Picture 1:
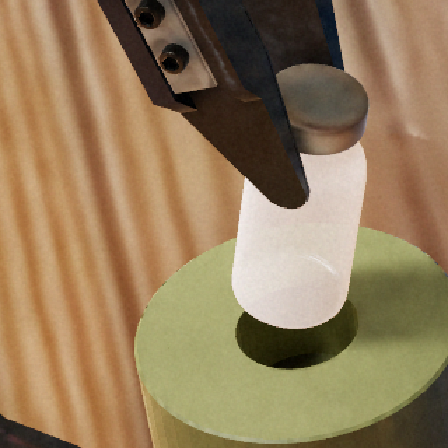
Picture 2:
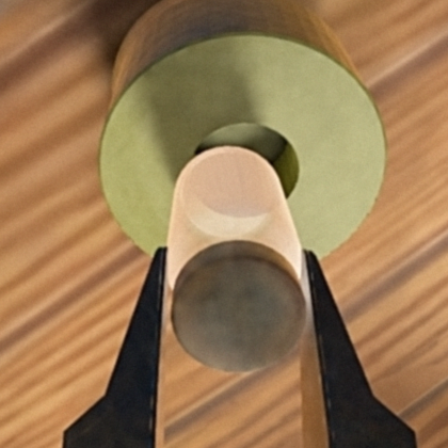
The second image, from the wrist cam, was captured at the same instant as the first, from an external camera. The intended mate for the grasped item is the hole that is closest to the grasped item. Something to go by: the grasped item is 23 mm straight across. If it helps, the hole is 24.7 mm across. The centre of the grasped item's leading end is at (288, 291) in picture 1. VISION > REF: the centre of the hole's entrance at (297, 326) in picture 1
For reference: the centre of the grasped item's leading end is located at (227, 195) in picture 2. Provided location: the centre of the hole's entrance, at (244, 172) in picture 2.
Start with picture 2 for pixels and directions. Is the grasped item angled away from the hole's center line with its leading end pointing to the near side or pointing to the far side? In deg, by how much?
14° to the far side

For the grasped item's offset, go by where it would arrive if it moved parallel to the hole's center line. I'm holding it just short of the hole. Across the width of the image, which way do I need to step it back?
To the right.

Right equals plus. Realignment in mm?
4.1 mm

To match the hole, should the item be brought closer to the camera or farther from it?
Closer

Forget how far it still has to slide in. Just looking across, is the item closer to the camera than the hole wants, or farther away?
farther away
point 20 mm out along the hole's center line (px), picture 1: (284, 250)
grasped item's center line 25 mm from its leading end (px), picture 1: (302, 199)
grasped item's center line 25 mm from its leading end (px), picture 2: (232, 242)
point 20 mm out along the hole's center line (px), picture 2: (250, 226)
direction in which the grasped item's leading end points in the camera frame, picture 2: [-0.09, -0.35, 0.93]
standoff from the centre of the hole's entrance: 5.6 mm
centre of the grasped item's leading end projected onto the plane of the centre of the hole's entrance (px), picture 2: (226, 181)
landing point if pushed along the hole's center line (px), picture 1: (292, 312)
